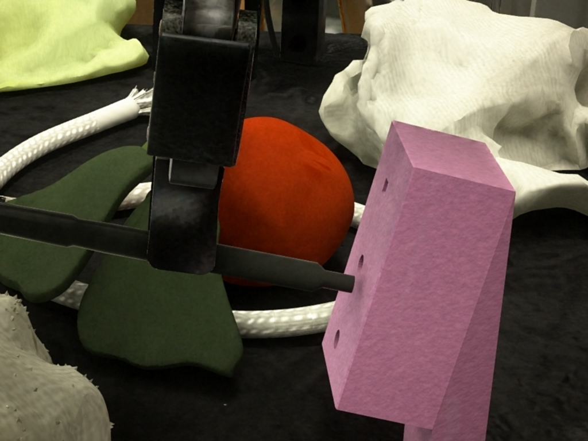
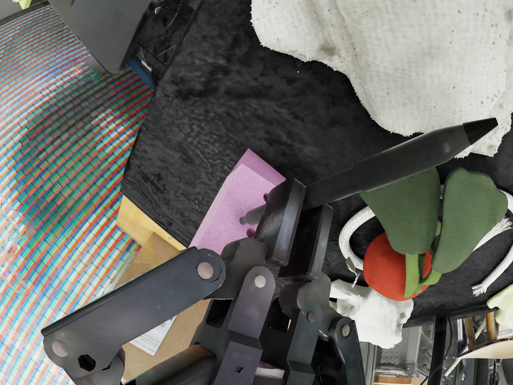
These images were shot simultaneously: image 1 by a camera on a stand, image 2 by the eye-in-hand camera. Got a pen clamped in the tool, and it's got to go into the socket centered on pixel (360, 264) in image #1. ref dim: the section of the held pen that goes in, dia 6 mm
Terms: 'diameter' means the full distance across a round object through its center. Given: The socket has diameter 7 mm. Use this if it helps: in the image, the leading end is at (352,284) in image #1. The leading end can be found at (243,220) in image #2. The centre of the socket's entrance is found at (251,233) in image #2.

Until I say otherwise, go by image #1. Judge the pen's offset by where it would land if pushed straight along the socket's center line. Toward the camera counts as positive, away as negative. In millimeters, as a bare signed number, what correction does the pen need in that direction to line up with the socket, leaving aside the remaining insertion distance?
-7.4
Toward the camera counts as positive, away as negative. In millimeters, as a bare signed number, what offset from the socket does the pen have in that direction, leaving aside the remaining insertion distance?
7.4
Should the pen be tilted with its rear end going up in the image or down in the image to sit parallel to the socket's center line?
Up
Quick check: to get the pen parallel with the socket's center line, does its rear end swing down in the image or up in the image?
Up
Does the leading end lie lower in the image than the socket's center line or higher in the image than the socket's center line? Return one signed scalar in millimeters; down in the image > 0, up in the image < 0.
7.1
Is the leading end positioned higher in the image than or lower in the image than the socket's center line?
Lower
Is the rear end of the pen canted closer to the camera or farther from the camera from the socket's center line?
Farther
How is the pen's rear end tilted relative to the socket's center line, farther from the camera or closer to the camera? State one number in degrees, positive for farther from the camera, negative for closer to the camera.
4
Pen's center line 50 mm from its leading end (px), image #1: (207,256)
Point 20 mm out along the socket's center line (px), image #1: (304,251)
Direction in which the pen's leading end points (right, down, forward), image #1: [0.98, 0.19, 0.11]
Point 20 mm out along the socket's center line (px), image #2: (264,230)
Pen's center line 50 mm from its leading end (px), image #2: (288,205)
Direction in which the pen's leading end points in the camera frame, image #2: [-0.48, 0.26, 0.84]
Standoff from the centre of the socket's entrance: 2.7 mm
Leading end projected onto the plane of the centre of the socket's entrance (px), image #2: (242,221)
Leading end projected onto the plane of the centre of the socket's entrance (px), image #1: (360,286)
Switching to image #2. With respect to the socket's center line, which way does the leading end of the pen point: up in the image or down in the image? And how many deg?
Down, 1°
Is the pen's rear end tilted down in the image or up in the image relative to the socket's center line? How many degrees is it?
Up, 1°
